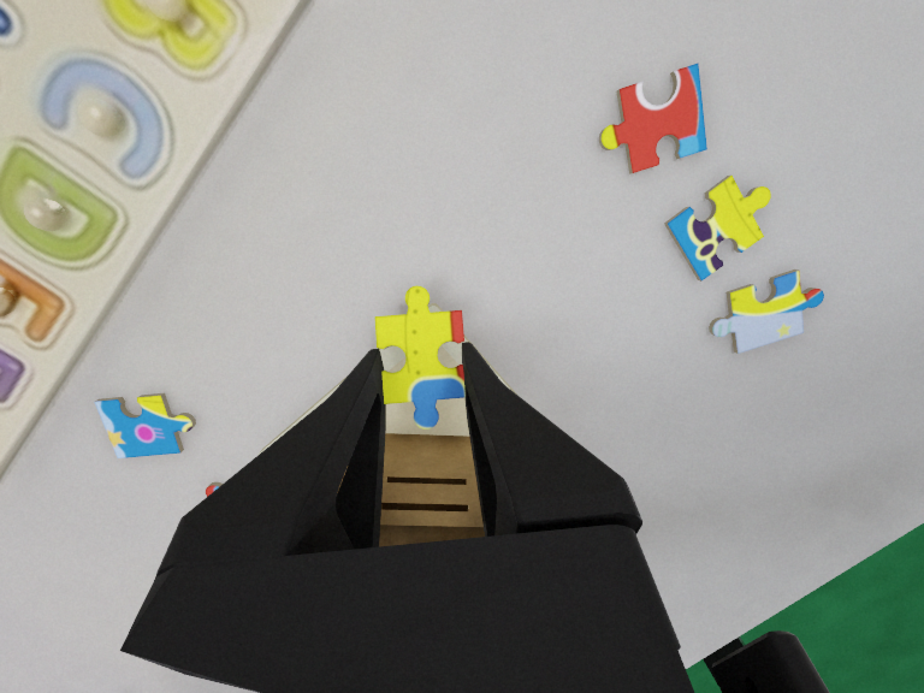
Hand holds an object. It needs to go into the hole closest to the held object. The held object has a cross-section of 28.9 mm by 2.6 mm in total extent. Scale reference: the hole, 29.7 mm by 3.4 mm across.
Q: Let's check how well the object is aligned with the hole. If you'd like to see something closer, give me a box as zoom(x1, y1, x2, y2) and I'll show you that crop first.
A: zoom(240, 190, 600, 550)
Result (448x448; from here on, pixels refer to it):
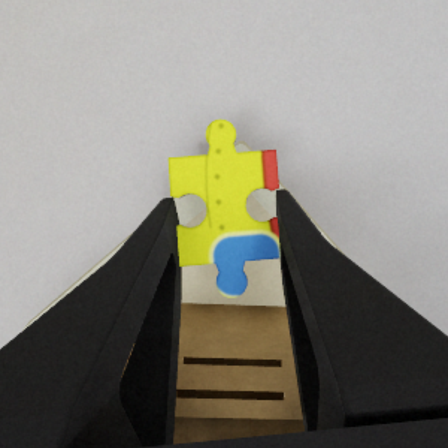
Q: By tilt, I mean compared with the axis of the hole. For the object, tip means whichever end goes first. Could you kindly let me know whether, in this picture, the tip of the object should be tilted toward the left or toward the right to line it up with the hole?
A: The tip should be tilted toward the left.
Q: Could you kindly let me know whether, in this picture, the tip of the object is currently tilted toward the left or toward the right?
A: The tip is tilted toward the right.
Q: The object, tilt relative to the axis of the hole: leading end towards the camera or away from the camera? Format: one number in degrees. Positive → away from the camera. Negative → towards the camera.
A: -22
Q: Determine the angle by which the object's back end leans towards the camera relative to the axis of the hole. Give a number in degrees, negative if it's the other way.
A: -22
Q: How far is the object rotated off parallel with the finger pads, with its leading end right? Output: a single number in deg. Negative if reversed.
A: 0
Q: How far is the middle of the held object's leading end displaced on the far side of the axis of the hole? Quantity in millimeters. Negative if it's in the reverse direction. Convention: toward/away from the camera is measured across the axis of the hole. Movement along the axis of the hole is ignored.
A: +4
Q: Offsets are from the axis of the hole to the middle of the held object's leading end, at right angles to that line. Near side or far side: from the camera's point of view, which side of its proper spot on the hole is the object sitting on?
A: Far side
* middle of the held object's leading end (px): (233, 297)
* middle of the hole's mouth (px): (230, 394)
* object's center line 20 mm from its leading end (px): (227, 221)
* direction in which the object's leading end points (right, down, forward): [0.08, 0.99, -0.07]
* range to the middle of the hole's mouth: 14.8 cm
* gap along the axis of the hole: 28 mm
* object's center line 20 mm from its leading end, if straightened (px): (235, 226)
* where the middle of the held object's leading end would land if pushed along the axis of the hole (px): (229, 385)
